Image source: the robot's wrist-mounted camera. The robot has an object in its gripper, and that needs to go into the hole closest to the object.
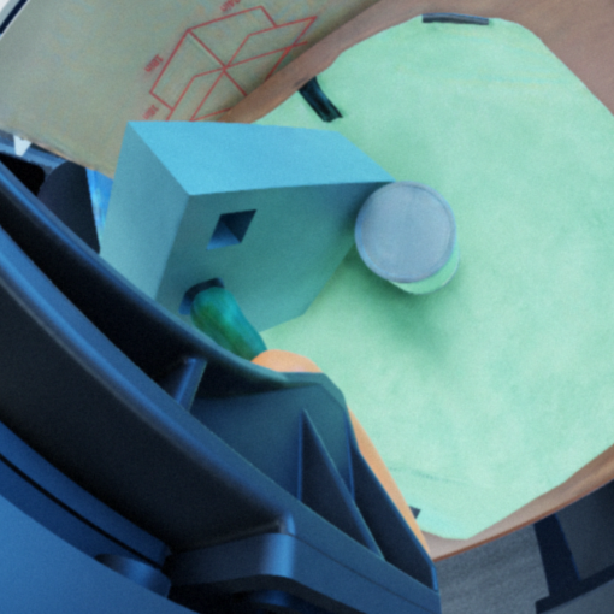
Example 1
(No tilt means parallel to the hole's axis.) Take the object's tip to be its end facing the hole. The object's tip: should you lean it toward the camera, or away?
away

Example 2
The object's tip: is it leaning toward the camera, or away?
toward

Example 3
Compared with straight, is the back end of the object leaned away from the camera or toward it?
Away from the camera

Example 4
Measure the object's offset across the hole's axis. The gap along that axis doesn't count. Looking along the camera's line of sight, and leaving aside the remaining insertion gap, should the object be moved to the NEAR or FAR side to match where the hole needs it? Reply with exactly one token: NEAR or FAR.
FAR

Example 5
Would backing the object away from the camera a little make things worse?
No

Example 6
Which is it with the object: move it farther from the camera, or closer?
Move it farther from the camera, 6.7 mm.

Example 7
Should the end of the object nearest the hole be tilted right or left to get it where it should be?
right

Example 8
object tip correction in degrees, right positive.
3
